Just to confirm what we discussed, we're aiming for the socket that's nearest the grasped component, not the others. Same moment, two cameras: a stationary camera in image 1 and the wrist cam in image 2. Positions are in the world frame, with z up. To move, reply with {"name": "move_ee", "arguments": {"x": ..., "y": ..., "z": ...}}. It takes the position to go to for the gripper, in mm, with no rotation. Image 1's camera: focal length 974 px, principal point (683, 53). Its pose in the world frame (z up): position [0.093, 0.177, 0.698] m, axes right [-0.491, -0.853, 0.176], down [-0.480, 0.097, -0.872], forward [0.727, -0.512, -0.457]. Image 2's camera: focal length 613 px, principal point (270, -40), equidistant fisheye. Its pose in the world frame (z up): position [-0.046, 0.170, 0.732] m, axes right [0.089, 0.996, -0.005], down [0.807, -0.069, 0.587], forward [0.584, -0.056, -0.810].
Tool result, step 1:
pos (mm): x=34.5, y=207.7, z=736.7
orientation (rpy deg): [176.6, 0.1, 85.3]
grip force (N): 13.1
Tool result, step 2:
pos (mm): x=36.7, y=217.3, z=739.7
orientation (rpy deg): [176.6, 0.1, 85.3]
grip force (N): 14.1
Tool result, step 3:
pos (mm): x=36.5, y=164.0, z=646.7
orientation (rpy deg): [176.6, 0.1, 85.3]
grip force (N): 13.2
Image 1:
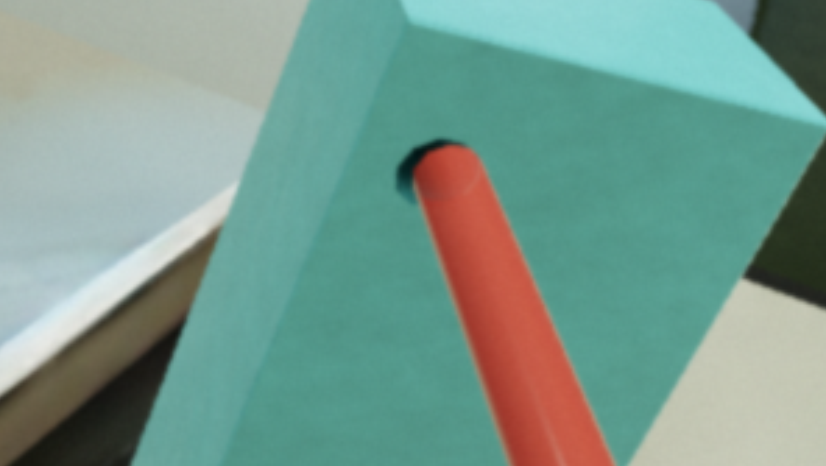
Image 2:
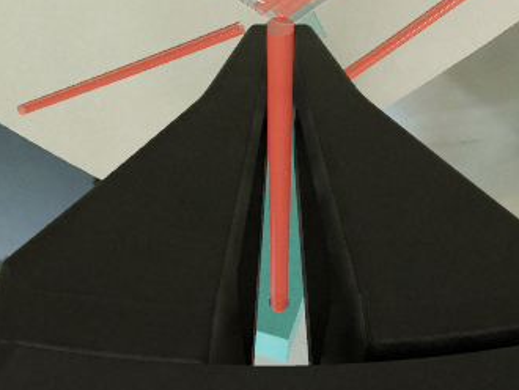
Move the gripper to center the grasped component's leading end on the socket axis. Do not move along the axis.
{"name": "move_ee", "arguments": {"x": 36.5, "y": 164.0, "z": 644.3}}
